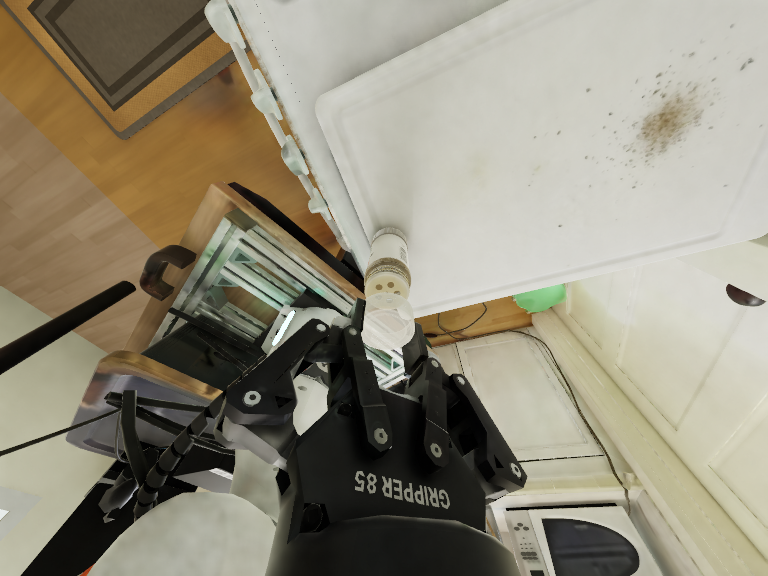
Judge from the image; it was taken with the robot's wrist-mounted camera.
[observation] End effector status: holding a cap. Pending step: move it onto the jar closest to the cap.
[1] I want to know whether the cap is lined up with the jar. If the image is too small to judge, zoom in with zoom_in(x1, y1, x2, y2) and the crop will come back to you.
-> zoom_in(350, 240, 450, 340)
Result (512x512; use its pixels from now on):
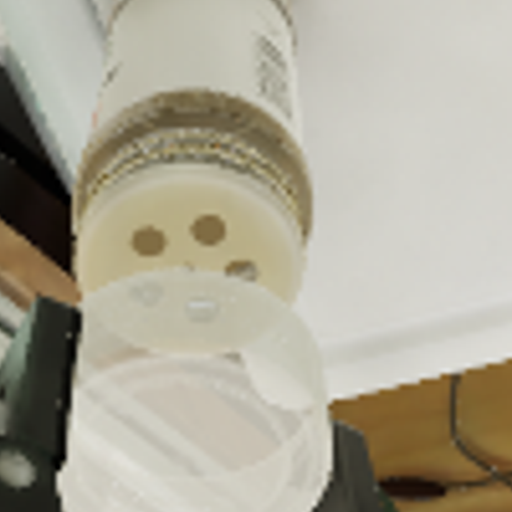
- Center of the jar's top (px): (189, 271)
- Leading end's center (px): (184, 382)
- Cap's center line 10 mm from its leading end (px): (182, 426)
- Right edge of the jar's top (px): (305, 276)
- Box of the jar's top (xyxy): [74, 172, 306, 359]
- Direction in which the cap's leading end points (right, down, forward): [0.03, -0.56, 0.83]
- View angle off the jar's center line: 36.0°
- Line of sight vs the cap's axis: 40.7°
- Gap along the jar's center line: 22.6 mm
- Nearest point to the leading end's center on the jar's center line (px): (185, 357)
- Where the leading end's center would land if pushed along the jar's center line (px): (187, 295)

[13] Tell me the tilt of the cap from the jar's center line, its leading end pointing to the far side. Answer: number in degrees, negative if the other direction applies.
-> 0.7

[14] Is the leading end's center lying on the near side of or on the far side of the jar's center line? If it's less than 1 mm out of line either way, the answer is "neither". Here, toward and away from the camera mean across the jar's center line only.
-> Far side

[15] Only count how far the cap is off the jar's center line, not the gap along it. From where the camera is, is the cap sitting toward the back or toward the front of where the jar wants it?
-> back
